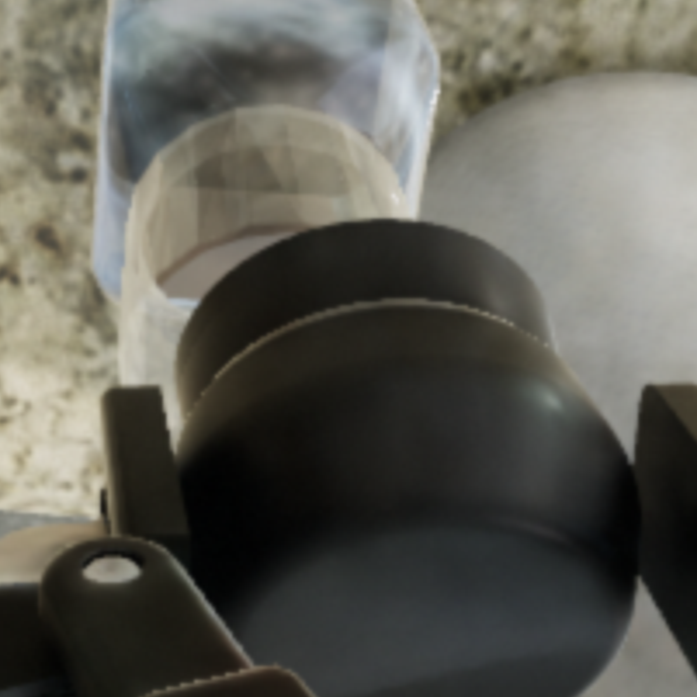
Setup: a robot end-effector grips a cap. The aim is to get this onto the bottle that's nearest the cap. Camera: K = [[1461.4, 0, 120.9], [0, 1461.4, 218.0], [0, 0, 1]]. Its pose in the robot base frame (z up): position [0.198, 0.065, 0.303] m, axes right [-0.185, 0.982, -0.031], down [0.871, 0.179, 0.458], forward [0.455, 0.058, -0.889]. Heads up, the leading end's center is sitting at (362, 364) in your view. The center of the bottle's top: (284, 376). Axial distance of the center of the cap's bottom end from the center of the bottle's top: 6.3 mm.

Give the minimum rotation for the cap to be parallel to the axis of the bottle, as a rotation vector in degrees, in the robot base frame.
[5, -10, 0]

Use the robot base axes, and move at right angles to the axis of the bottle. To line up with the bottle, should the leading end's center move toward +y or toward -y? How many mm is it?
-y, 8 mm

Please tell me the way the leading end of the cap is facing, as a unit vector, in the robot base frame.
[-0.18, -0.08, -0.98]

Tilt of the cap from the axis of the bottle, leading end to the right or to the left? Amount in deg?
Left, 0.5 deg

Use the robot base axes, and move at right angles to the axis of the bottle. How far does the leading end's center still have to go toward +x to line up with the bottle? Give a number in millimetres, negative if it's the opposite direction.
+8

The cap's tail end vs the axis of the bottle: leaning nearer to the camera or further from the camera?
Further

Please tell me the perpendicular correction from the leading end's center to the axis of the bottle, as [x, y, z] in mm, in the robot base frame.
[7.6, -7.8, 0.0]

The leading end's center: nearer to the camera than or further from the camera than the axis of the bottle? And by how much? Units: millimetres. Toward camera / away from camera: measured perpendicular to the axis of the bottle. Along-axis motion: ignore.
Nearer, 4 mm

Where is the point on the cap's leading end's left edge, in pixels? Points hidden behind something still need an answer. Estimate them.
(176, 393)

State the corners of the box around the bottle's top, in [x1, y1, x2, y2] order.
[124, 233, 447, 503]

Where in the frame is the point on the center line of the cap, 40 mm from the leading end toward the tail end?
(417, 629)

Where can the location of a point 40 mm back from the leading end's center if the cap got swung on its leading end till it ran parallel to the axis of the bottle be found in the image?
(407, 578)

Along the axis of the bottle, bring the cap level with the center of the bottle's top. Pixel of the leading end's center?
(356, 338)
